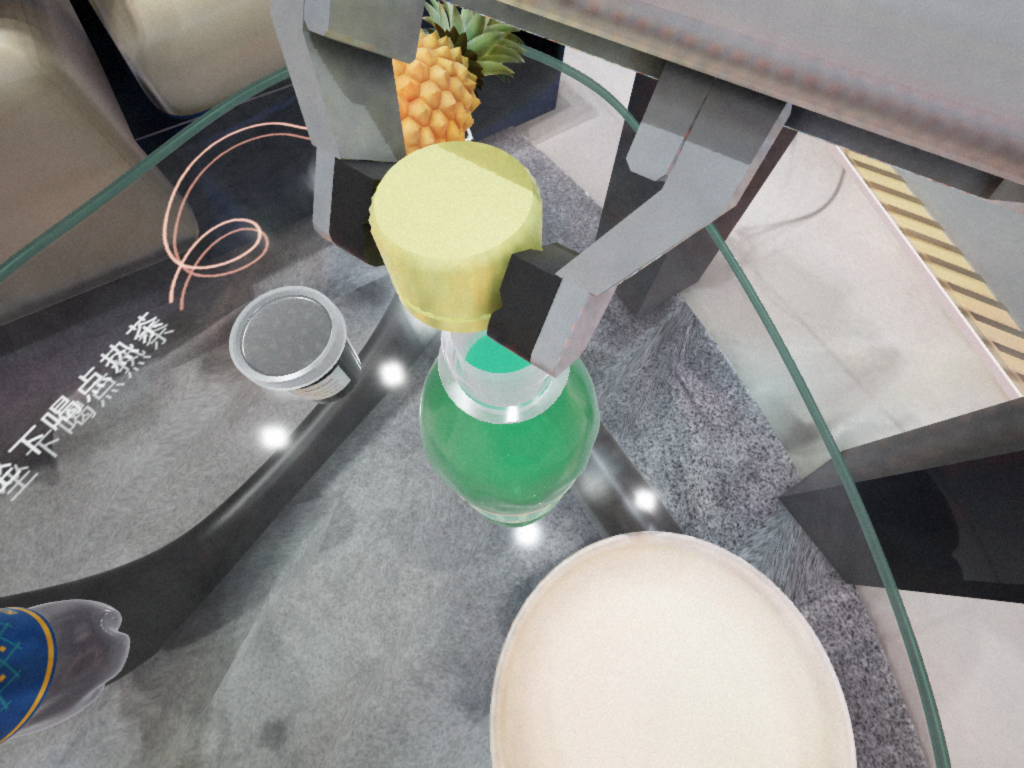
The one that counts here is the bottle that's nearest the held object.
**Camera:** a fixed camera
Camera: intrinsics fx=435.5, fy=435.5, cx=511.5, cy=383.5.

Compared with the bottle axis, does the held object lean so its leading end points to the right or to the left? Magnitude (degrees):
Right, 1°
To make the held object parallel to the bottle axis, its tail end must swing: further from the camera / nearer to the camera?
Nearer
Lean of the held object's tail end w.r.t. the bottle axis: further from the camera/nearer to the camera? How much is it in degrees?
Further, 4°
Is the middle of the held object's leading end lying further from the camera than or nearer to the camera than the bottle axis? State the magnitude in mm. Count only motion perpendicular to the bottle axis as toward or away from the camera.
Further, 11.8 mm
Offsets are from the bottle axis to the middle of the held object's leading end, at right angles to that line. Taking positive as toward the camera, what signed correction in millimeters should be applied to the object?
+11.8 mm
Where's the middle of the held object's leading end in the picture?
(468, 269)
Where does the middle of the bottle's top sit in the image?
(501, 326)
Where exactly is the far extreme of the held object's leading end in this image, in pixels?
(461, 214)
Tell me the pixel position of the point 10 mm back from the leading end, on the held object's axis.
(461, 234)
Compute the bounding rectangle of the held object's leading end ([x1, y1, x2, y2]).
[395, 213, 541, 332]
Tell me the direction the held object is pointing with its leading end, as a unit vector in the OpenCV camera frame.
[0.04, 0.41, 0.91]
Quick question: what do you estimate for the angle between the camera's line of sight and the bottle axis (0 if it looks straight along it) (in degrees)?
28°
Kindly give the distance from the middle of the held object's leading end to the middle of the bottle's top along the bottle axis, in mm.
4.9 mm
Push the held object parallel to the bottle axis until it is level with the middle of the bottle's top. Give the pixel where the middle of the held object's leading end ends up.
(470, 282)
